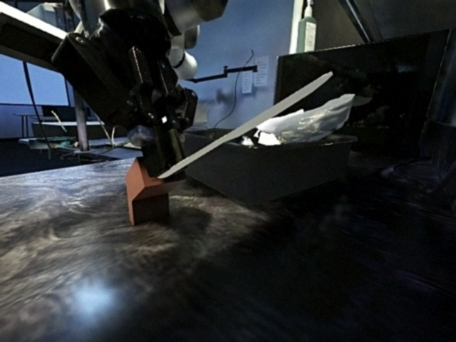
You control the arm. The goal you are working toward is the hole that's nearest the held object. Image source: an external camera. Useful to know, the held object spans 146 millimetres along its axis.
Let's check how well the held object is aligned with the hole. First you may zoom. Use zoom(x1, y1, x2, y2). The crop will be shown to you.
zoom(120, 120, 220, 220)
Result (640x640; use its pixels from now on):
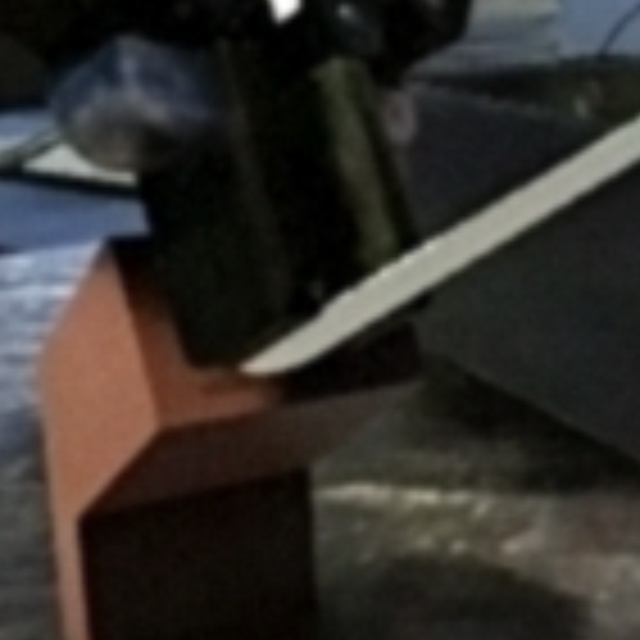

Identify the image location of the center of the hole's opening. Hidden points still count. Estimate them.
(247, 381)

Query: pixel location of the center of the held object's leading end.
(256, 368)

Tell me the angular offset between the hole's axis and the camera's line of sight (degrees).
24°

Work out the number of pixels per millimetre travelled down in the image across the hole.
6.8

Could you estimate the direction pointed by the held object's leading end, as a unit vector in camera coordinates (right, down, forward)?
[-0.80, 0.40, 0.45]

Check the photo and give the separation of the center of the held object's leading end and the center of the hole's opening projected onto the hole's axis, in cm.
0.58 cm

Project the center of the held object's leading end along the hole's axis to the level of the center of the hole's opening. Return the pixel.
(243, 380)

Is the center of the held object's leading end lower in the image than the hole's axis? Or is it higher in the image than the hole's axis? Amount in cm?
0.00 cm

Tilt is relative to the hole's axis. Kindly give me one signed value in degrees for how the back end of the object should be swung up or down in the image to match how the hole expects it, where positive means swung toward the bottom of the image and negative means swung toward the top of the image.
+11°

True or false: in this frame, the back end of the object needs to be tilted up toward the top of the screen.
False

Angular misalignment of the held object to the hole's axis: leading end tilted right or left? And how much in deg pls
left, 21°

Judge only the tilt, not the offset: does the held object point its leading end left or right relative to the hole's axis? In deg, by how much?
left, 21°
